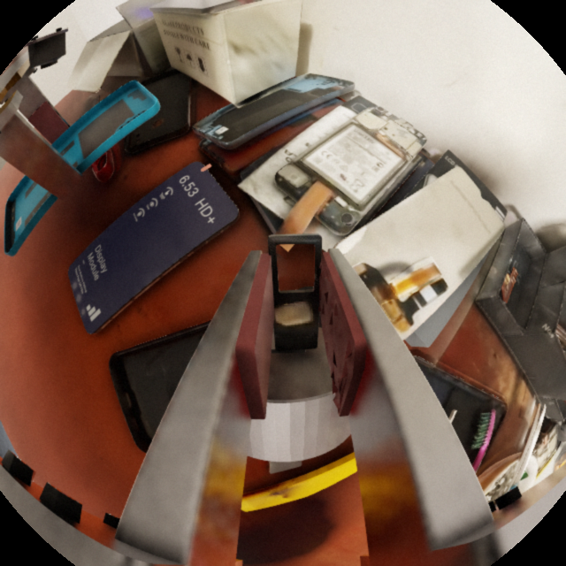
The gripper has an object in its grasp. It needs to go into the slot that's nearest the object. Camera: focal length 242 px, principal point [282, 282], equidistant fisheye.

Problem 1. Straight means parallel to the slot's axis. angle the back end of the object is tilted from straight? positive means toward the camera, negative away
+19°
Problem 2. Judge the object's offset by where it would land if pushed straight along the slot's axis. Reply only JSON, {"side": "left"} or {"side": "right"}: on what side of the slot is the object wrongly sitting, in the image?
{"side": "right"}
